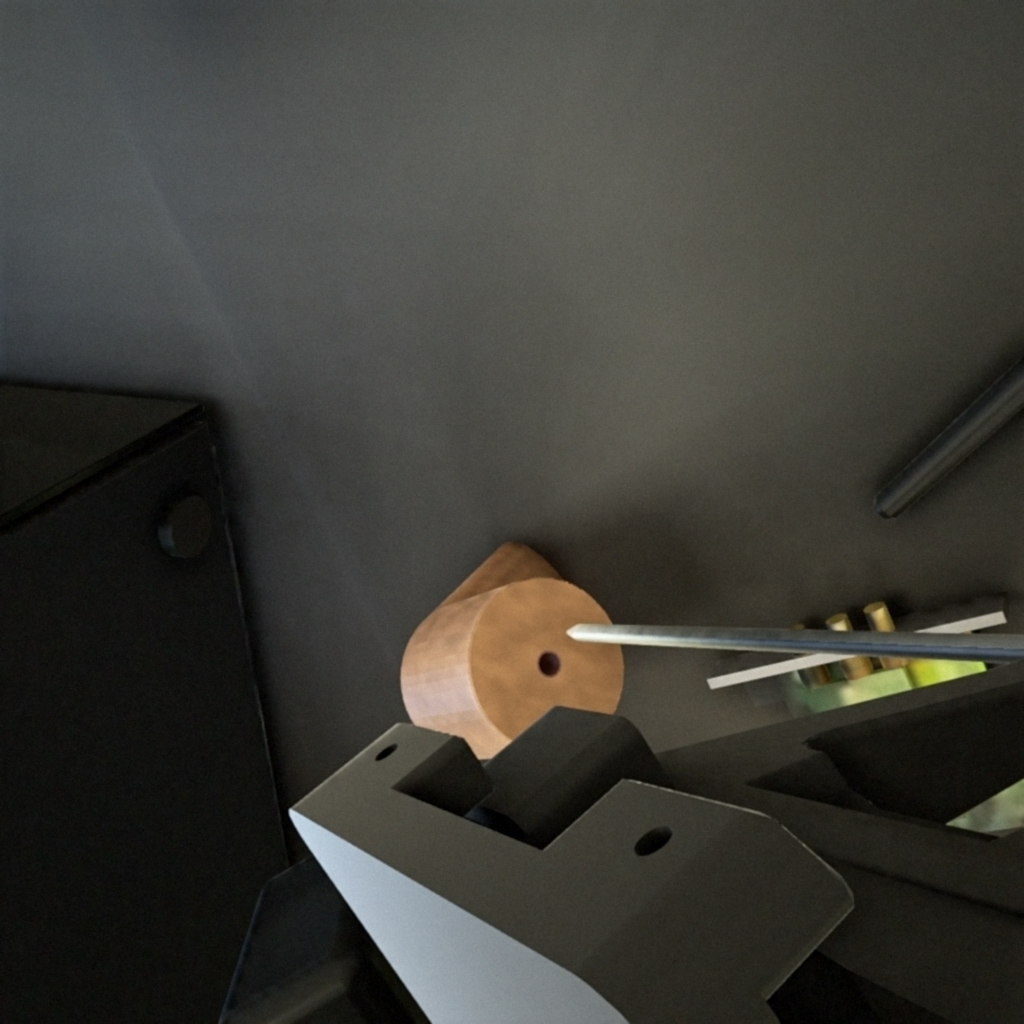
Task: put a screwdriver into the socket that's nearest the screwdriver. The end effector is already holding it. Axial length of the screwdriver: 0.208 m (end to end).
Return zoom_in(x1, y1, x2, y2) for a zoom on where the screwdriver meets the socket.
zoom_in(520, 560, 640, 680)
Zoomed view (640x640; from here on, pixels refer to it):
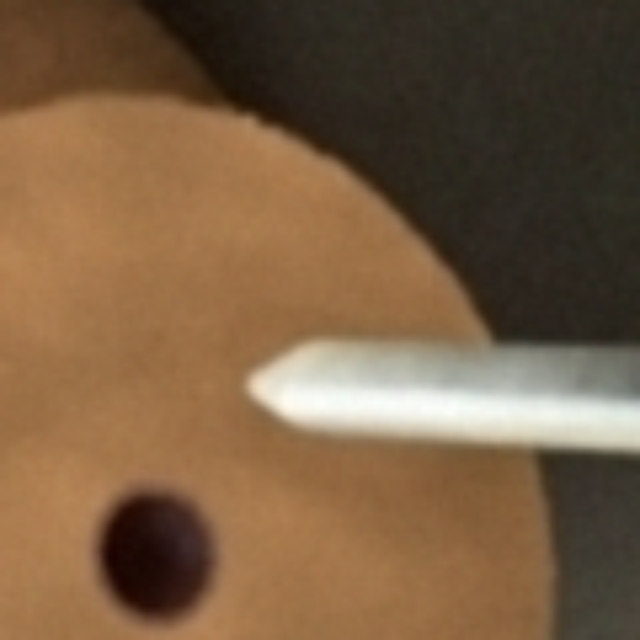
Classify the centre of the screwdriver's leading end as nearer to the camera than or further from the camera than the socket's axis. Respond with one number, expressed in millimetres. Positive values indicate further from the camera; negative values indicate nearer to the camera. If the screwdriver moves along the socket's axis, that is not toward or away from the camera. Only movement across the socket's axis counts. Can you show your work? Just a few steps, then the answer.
Leading end at (257, 385), socket at (155, 555)
Gap along the axis ≈ 13.4 mm
Pushed straight in, it lands at (116, 419)
Its miss has a component of 9.0 px nearer to the camera
Scale that way ≈ 19.02 px/mm
Offset = 9.0 / 19.02 = 0.5 mm
So: -0.5
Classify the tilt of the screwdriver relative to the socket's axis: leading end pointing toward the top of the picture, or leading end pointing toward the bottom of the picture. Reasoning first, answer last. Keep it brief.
Leading end at (257, 385)
20 mm back along its center line: (484, 395)
If it were straight, that would be at (491, 327)
The difference has a component of 64.0 px toward the bottom of the picture
At about 24.2 px/mm, that's 64.0 / 24.2 = 2.6 mm
Its rear end leans asin(2.6 / 20) = 7° that way, so its leading end points toward the top of the picture
So: up
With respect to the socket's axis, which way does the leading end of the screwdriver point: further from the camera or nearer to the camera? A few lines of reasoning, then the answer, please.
If it were straight, the screwdriver would be seen about 30° from end-on
It's seen about 28° from end-on
Its rear end leans 30 - 28 = 2° nearer to the camera, so its leading end points further from the camera
So: further
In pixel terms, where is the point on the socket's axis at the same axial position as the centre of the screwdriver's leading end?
(299, 526)
